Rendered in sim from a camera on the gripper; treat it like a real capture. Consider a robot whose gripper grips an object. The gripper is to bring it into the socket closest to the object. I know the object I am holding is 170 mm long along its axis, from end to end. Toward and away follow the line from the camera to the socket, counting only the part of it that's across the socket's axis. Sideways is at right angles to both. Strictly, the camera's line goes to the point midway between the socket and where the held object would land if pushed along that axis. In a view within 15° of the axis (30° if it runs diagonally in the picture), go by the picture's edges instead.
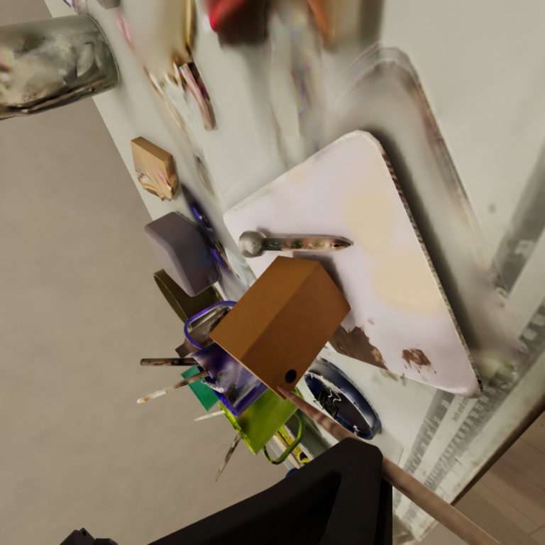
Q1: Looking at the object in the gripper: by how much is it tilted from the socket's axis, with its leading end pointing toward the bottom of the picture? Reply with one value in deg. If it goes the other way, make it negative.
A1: +1
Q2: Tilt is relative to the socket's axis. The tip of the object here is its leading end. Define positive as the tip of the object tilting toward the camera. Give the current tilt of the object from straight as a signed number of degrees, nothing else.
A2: -12
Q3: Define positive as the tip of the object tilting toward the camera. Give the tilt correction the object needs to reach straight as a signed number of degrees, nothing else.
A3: 12
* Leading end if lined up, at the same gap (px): (292, 377)
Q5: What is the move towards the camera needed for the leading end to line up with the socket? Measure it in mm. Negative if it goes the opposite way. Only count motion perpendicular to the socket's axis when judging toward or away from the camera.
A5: -6
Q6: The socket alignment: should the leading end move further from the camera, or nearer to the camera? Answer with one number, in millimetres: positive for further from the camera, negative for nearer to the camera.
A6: +6
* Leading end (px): (277, 386)
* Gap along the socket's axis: 2 mm
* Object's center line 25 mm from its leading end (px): (299, 402)
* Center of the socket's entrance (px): (290, 376)
